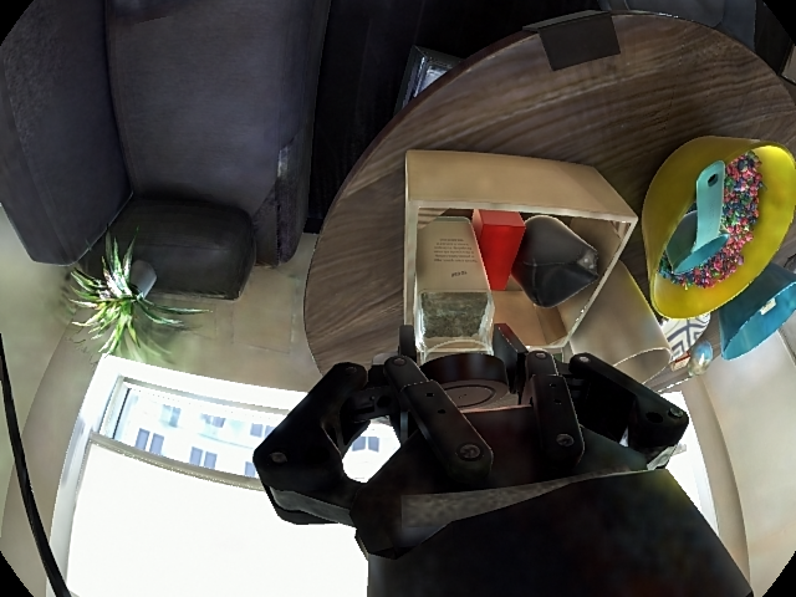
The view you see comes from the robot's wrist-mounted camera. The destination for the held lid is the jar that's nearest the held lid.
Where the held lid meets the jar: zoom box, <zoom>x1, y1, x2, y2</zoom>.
<zoom>380, 260, 540, 420</zoom>
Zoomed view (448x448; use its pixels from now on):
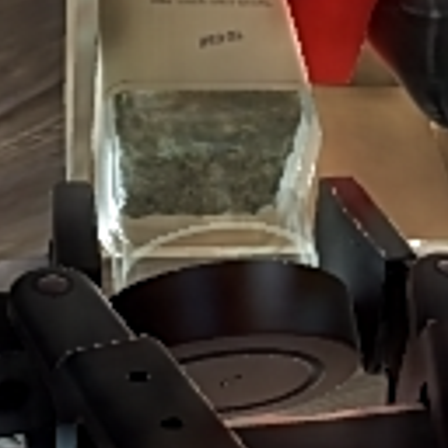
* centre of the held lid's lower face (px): (222, 316)
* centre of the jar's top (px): (216, 279)
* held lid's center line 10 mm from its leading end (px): (228, 370)
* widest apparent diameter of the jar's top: 204 px
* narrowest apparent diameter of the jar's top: 102 px
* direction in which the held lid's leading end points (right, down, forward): [-0.01, -0.80, 0.60]
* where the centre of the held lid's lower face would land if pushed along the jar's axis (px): (214, 254)
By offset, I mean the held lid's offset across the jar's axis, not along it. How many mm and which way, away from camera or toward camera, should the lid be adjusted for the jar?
9 mm away from the camera.
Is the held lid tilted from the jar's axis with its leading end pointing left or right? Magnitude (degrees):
1° right
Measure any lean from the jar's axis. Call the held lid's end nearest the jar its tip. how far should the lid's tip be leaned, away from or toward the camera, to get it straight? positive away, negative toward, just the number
+4°
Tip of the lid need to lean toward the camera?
No
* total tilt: 5°
